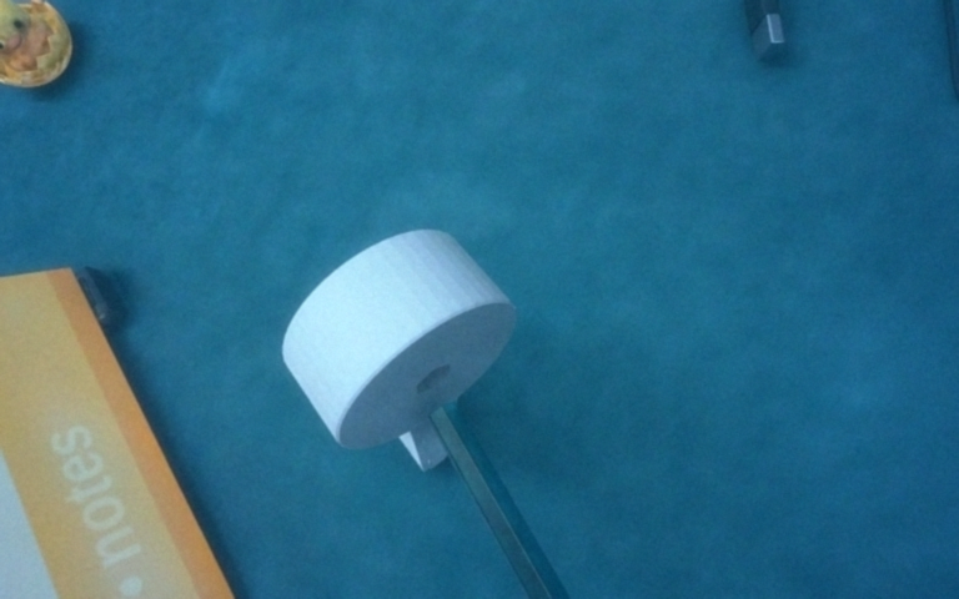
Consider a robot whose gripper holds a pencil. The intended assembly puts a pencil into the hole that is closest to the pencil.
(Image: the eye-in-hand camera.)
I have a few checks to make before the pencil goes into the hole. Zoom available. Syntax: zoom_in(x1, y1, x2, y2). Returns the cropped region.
zoom_in(320, 340, 550, 570)
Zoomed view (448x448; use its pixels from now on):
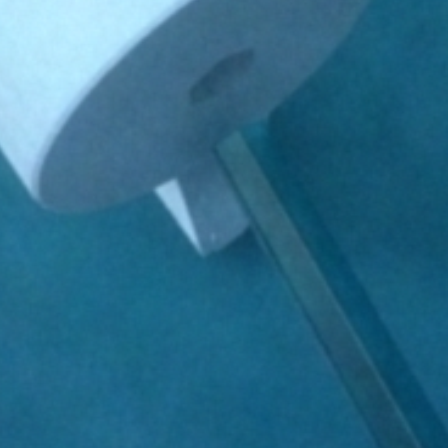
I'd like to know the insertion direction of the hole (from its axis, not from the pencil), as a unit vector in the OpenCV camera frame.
[-0.61, -0.70, 0.37]
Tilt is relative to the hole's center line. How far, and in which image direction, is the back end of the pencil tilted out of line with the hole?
7° to the left
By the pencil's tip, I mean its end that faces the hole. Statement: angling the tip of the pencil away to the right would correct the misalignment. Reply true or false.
false
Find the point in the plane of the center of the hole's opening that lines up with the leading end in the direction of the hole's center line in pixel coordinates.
(214,107)
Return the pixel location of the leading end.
(238,138)
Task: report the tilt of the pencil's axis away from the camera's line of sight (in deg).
71
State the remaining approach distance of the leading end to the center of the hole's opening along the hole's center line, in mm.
5.2 mm
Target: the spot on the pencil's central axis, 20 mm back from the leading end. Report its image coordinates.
(317,276)
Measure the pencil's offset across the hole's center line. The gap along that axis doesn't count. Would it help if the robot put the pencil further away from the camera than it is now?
No
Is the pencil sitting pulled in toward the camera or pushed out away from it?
Pushed out away from the camera, 7.6 mm.
